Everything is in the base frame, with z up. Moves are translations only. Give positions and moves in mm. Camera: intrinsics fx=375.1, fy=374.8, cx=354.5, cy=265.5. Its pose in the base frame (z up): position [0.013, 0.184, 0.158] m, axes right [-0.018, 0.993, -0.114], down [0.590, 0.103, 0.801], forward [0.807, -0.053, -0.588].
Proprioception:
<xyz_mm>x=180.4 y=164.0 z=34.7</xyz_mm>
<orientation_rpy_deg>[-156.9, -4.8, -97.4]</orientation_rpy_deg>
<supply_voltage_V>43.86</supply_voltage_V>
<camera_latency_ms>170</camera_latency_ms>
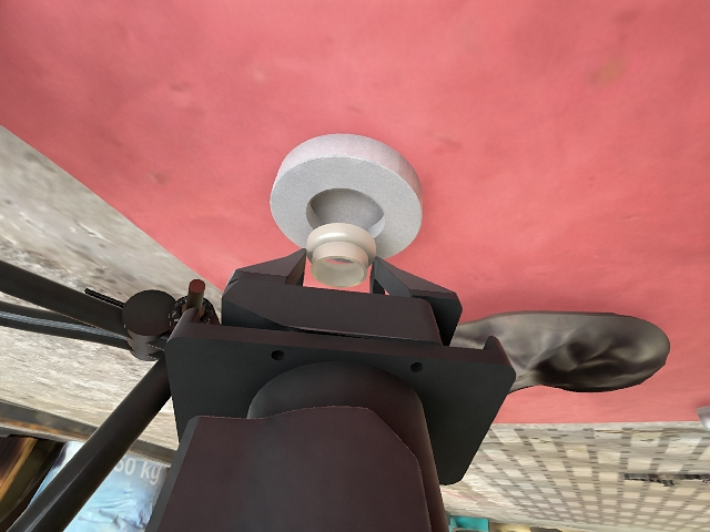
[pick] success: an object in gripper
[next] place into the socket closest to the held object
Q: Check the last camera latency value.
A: 170 ms
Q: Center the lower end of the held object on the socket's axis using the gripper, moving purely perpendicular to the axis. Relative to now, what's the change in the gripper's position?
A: x=-13.0 y=1.1 z=0.0
